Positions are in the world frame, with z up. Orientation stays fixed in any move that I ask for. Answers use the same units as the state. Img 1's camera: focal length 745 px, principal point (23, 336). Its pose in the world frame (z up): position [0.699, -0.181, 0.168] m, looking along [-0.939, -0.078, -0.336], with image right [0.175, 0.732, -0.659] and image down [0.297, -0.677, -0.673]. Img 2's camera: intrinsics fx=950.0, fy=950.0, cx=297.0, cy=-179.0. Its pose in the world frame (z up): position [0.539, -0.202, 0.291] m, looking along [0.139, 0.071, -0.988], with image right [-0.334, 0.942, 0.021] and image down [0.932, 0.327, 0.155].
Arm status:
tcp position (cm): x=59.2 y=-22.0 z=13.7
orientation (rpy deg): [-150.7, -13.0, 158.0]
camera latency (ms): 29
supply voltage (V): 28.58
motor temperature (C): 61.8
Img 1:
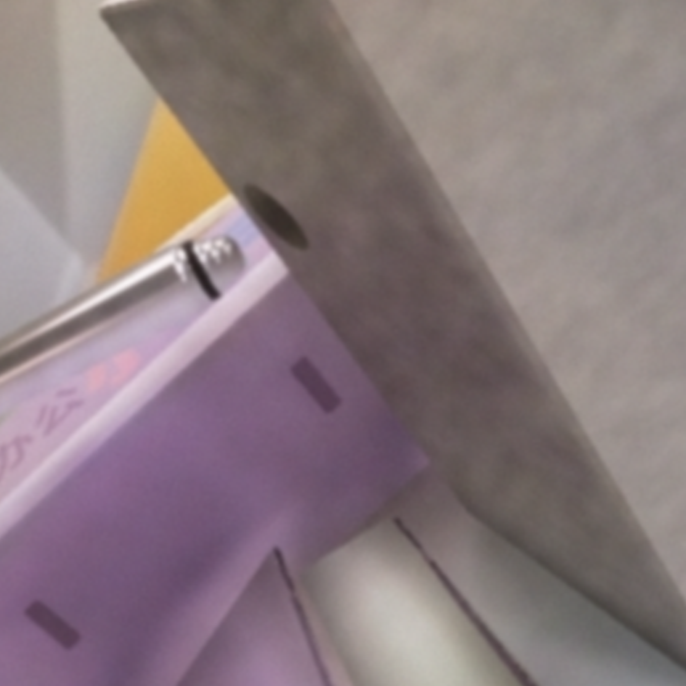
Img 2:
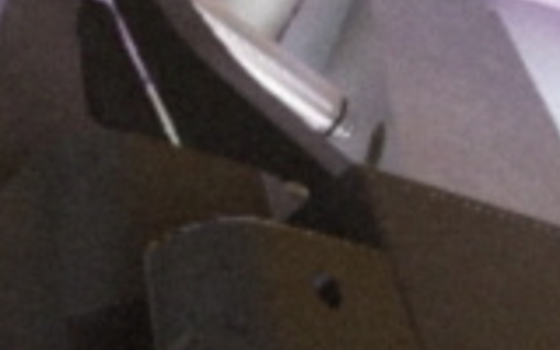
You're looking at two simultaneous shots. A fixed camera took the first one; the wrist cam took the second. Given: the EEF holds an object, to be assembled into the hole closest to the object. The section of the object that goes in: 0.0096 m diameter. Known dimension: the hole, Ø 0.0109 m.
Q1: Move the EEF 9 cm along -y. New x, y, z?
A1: x=59.2 y=-31.0 z=13.7
